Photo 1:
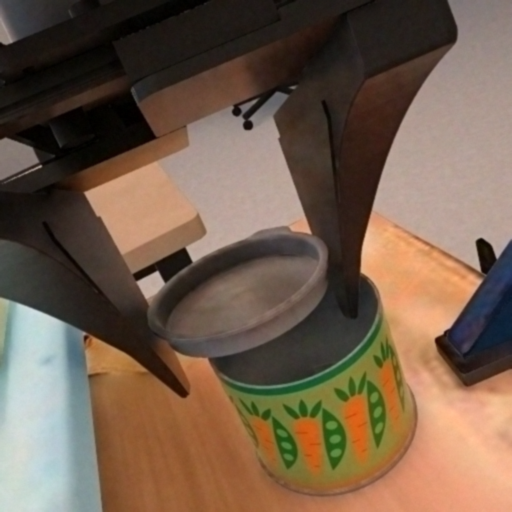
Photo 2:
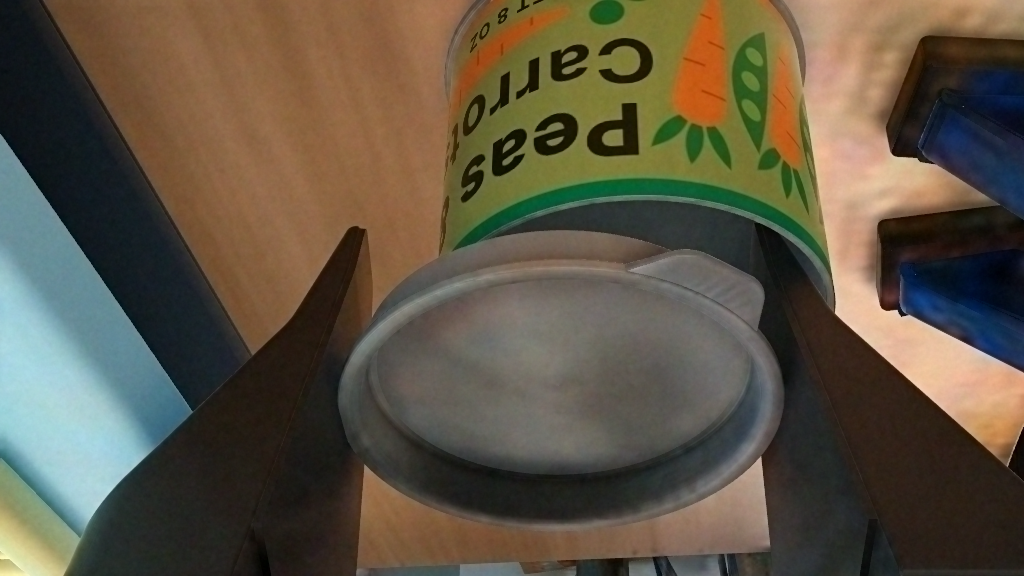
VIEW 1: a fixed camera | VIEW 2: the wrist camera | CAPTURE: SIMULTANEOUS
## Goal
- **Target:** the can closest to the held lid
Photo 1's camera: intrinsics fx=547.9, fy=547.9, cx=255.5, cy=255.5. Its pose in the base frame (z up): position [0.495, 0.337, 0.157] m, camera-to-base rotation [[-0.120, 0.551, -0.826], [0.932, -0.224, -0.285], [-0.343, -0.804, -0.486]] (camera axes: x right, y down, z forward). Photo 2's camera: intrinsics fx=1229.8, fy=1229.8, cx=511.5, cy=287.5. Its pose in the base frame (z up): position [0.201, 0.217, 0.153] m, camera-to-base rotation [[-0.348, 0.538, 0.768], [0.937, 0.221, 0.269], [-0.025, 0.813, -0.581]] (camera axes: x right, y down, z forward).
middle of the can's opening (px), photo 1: (290, 318)
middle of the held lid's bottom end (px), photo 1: (245, 302)
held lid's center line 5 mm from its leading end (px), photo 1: (240, 290)
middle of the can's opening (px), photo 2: (632, 322)
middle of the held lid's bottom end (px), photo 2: (558, 365)
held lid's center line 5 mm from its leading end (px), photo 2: (559, 391)
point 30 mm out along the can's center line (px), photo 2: (638, 493)
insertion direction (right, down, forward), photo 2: [0.02, -0.81, 0.58]
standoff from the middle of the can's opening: 11.0 mm
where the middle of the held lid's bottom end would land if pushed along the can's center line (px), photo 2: (559, 305)
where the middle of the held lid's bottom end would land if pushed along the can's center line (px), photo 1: (256, 325)

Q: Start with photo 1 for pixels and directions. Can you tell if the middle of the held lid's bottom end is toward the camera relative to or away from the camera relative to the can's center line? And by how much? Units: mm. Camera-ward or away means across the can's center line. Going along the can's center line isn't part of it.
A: away, 4.3 mm

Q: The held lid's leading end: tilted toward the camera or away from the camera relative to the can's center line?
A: toward

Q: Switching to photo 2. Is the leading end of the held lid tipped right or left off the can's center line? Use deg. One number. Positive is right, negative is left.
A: -1
